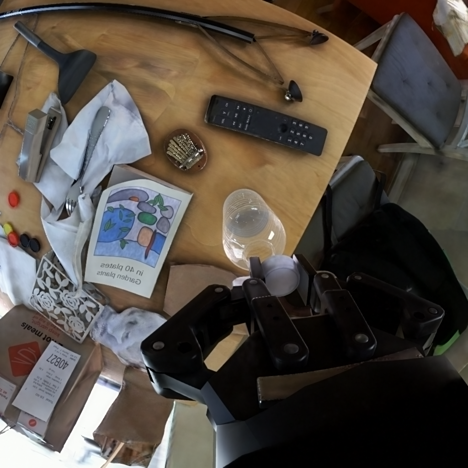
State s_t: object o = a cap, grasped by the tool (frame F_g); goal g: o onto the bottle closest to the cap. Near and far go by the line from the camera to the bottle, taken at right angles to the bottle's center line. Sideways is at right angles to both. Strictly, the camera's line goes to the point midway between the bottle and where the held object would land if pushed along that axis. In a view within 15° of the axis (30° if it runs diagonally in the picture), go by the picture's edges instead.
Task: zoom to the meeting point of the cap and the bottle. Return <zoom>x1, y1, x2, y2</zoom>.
<zoom>210, 220, 310, 320</zoom>
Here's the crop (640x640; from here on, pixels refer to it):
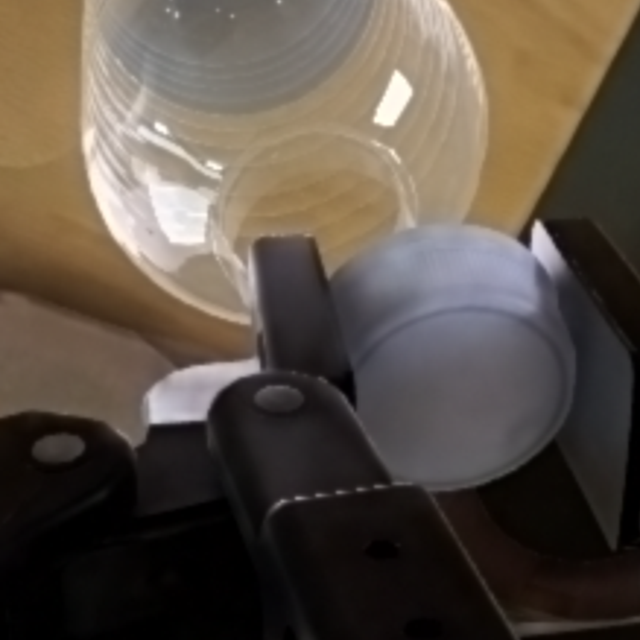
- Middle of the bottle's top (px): (316, 225)
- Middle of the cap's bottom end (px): (432, 332)
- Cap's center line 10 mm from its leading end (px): (449, 388)
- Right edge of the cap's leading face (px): (555, 289)
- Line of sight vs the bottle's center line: 25°
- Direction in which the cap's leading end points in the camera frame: [-0.02, -0.46, 0.89]
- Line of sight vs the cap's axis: 38°
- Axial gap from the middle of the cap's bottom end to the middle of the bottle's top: 36 mm
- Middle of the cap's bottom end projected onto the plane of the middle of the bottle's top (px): (378, 206)
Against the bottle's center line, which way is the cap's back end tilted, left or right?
Left
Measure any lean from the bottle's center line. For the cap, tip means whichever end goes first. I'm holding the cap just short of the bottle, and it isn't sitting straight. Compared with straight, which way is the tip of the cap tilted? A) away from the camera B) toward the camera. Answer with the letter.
B
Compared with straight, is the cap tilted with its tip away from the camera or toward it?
It's tilted with its tip toward the camera.
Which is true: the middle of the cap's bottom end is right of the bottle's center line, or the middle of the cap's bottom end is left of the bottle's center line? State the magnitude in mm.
8 mm right
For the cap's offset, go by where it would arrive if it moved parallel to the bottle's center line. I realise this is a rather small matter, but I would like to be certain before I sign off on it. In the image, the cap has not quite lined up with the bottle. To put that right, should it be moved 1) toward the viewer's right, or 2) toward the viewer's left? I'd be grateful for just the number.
2
